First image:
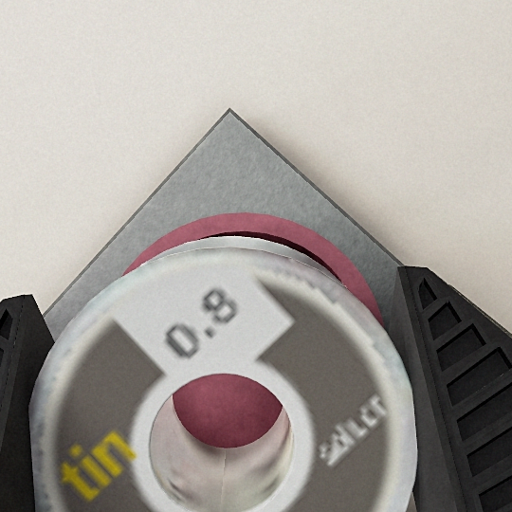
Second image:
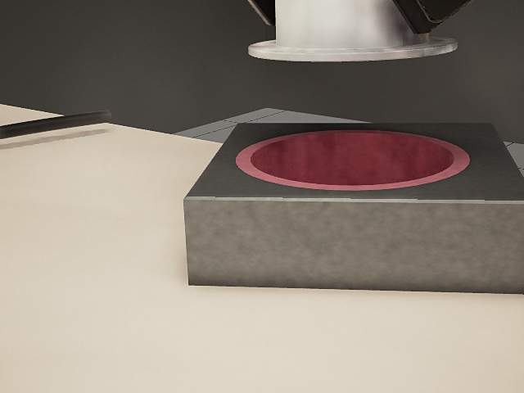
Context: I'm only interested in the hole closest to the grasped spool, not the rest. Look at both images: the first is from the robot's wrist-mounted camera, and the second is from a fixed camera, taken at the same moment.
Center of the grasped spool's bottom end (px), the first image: [228, 390]
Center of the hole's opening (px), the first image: [239, 360]
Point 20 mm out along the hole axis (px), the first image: [233, 379]
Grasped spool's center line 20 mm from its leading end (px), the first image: [226, 423]
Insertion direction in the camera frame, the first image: [0.05, 0.02, 1.00]
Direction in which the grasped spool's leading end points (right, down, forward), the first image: [-0.01, -0.01, 1.00]
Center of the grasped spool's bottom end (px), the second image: [351, 52]
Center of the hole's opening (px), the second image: [351, 156]
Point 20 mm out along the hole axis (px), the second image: [351, 87]
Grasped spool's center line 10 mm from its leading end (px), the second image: [351, 16]
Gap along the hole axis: 30.0 mm
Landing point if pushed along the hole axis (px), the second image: [351, 156]
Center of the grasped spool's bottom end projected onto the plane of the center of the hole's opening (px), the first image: [238, 359]
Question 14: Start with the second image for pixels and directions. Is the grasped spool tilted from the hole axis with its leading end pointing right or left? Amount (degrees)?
1.0° right
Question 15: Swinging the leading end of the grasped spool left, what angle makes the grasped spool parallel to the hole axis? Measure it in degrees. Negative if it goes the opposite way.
+1.0
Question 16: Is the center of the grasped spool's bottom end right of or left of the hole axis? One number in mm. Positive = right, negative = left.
+0.1
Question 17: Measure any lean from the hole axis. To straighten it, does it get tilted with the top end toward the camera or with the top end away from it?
Top toward
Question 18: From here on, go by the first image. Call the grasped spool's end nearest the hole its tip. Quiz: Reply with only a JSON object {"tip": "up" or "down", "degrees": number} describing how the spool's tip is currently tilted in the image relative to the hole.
{"tip": "up", "degrees": 1.8}
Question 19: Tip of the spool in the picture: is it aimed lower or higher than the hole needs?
higher
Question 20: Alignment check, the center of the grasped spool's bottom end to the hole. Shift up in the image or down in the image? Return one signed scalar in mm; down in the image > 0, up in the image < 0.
0.0
